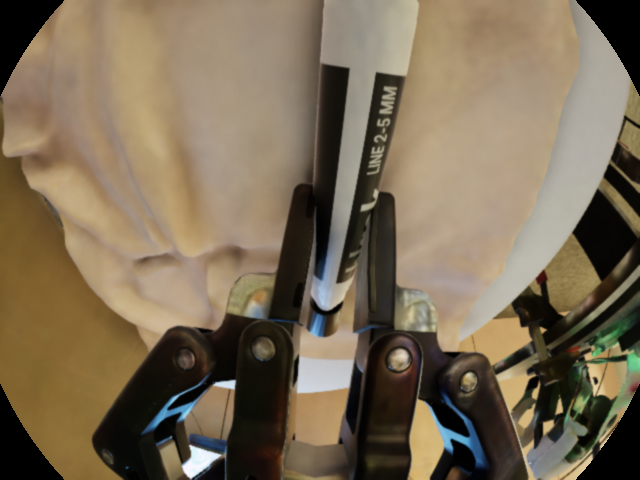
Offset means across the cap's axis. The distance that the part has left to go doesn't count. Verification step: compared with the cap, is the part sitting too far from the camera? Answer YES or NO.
NO
